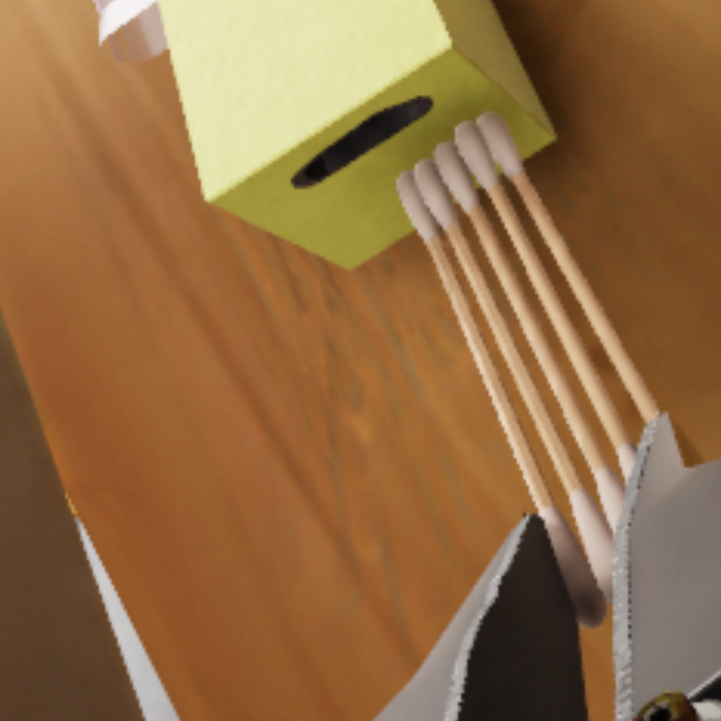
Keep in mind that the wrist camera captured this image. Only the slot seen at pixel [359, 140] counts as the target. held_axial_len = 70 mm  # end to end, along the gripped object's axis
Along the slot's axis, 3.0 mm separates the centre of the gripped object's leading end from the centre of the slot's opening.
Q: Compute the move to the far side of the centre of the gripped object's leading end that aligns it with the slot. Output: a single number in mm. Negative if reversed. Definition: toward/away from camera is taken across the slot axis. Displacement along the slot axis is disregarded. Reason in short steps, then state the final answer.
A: Leading end at x=442, y=142, slot at x=359, y=140
Gap along the axis ≈ 3.0 mm
Pushed straight in, it lands at x=435, y=126
Its miss has a component of 18.3 px to the far side
Scale that way ≈ 3.19 px/mm
Offset = 18.3 / 3.19 = 5.7 mm
Answer: -5.7
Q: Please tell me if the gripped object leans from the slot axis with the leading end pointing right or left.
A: left
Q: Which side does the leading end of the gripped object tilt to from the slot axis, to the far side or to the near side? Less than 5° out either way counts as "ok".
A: far side
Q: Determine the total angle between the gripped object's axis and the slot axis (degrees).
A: 11
